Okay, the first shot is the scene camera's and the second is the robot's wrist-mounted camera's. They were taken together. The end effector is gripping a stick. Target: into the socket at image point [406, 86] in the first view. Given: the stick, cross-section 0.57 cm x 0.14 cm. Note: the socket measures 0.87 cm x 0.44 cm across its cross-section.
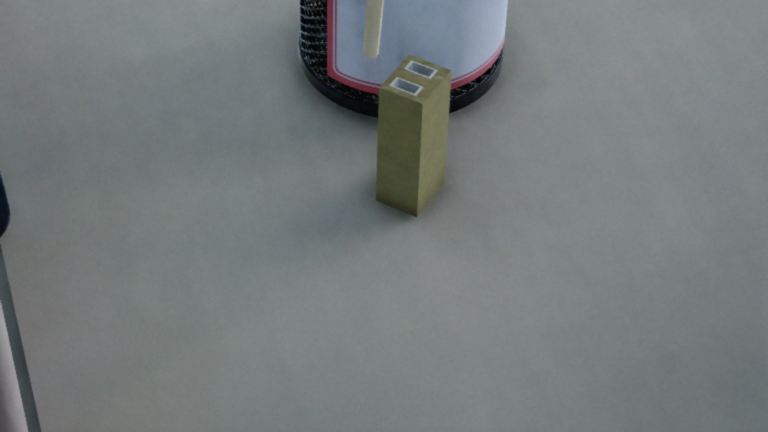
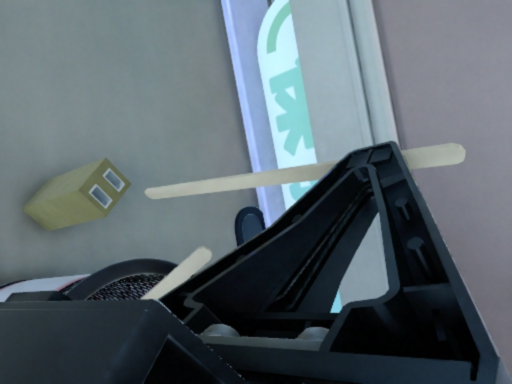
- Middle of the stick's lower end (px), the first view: (370, 57)
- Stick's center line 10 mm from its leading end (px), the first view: (372, 33)
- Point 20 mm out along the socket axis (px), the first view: (408, 41)
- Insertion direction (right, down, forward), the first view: [-0.02, 0.72, 0.70]
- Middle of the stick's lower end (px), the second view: (147, 194)
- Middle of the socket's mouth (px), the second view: (114, 180)
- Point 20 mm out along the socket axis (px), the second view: (140, 171)
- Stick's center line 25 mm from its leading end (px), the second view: (179, 190)
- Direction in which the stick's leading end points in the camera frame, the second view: [-0.72, 0.08, 0.68]
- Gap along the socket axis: 9 mm
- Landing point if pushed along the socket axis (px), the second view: (136, 197)
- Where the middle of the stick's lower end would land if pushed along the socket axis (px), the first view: (369, 76)
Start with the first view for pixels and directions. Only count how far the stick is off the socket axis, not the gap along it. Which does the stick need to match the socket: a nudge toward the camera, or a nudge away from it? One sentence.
It needs a nudge toward the camera.
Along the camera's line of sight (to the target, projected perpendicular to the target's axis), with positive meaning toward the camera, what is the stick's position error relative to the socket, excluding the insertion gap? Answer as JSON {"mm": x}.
{"mm": -5}
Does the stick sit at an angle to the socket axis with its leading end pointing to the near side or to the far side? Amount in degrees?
7° to the near side
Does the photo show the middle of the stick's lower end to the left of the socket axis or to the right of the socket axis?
Left
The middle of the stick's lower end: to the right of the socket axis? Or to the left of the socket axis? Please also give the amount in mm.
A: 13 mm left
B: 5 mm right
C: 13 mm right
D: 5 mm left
A
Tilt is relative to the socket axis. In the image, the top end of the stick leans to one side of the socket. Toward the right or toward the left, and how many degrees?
Toward the right, 4°
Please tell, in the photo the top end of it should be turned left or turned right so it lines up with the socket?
left
